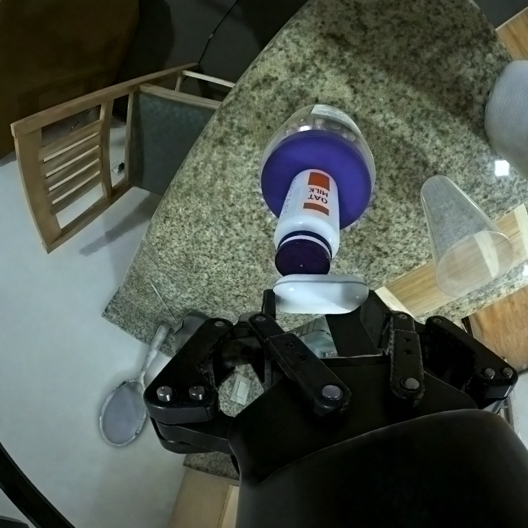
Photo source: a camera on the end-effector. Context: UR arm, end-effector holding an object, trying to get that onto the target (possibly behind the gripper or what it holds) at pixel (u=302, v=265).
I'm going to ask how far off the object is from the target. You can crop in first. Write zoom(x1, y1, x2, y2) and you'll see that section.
zoom(200, 170, 360, 330)
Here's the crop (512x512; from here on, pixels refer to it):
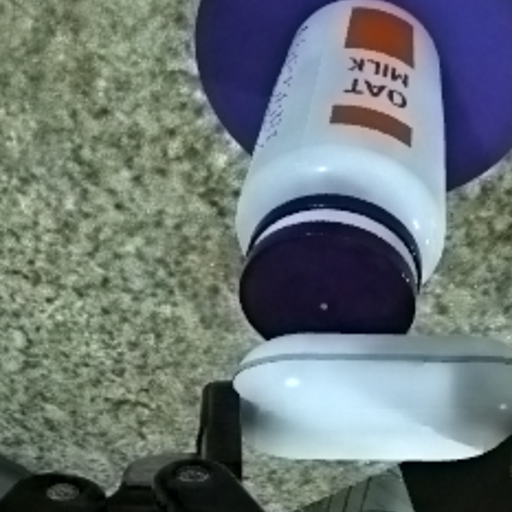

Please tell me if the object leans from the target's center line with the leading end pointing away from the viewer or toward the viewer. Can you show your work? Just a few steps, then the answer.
If it were straight, the object would be seen about 48° from end-on
It's seen about 72° from end-on
Its rear end leans 72 - 48 = 24° away from the viewer, so its leading end points toward the viewer
Final answer: toward

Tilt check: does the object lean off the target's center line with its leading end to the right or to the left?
left

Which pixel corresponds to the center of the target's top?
[325, 304]

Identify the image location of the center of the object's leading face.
[380, 358]

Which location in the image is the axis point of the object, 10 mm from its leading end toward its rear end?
[381, 405]

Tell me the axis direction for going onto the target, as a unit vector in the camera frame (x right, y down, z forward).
[0.22, -0.69, 0.69]

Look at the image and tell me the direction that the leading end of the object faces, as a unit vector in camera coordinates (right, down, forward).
[0.04, -0.93, 0.37]

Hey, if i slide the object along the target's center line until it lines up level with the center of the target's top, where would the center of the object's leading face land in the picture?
[385, 311]
